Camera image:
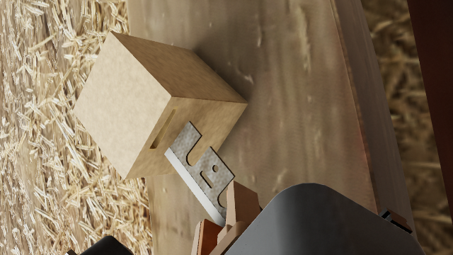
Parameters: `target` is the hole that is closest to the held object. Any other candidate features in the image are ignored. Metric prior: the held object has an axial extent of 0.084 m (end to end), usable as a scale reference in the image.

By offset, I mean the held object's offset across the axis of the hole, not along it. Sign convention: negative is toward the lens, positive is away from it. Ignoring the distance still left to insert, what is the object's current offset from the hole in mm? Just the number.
2
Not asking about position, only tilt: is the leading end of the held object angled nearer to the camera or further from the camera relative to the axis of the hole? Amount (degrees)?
4° nearer
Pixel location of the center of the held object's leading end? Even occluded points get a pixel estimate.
(177, 137)
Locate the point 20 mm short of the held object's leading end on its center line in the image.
(199, 165)
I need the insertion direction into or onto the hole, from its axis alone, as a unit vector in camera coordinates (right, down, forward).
[-0.62, -0.63, 0.47]
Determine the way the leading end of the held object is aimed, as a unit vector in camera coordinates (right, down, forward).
[-0.60, -0.69, 0.41]
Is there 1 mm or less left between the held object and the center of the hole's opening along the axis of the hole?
No
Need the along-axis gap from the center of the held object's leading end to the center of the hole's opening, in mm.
8
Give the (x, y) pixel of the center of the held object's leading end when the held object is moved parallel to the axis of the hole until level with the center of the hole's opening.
(168, 128)
